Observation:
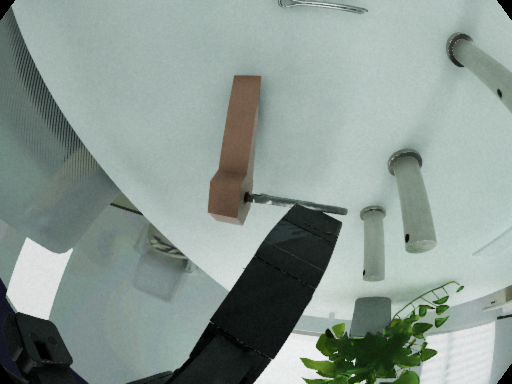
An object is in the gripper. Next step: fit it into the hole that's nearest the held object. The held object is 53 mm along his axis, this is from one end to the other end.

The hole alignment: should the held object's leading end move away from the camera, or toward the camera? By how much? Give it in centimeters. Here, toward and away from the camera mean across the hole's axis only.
Can't tell exactly from this view: probably between 0.50 cm toward and 0.50 cm away. A closer look or another angle would help.
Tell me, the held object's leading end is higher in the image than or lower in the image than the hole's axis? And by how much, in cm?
higher, 0.03 cm
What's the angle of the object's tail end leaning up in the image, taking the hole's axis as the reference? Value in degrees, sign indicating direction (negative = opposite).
0
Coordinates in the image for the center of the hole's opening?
(246,197)
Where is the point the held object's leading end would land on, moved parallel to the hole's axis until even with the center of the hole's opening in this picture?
(244,196)
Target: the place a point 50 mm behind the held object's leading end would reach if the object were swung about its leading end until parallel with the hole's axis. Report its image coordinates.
(340,211)
